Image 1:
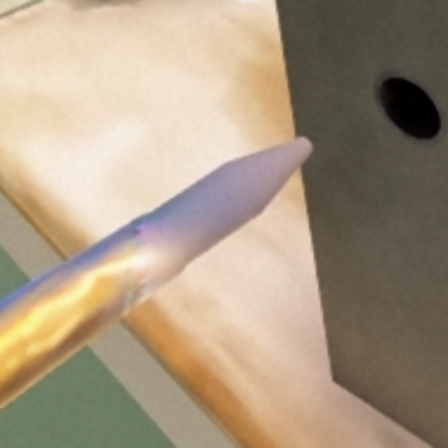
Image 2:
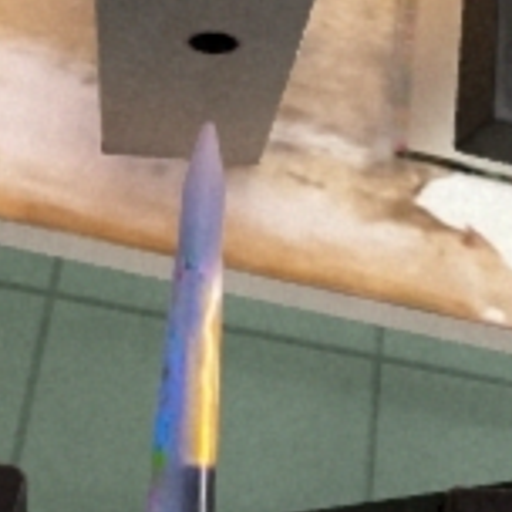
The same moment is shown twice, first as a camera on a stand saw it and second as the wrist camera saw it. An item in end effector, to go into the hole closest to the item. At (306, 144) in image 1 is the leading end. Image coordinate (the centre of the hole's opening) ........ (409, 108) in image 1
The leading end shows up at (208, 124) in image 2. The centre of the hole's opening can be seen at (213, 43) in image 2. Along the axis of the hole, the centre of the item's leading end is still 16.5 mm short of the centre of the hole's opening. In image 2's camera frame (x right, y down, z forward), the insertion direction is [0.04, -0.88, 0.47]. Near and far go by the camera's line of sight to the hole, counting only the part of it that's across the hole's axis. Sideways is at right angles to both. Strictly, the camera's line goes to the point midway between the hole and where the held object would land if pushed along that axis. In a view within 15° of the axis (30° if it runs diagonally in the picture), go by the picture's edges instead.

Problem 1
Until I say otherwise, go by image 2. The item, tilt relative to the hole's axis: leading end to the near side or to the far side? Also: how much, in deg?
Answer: 0°
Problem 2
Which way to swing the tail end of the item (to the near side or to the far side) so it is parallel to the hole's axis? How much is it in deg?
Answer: 0°
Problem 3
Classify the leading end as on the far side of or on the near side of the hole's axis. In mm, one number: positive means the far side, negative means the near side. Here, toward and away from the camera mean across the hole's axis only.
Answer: -4.6
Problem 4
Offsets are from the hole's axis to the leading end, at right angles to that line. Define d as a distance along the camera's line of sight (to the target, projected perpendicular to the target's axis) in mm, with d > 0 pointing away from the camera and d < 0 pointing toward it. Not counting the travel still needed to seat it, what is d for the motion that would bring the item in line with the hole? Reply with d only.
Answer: 4.6
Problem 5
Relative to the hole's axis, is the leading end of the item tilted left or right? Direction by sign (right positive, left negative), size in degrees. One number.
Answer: 1
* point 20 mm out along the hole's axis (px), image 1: (291, 193)
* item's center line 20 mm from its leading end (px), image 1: (173, 234)
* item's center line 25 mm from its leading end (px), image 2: (197, 283)
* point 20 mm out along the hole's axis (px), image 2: (207, 155)
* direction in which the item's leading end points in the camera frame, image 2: [0.06, -0.88, 0.46]
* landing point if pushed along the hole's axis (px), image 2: (213, 31)
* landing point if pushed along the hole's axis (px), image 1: (404, 75)
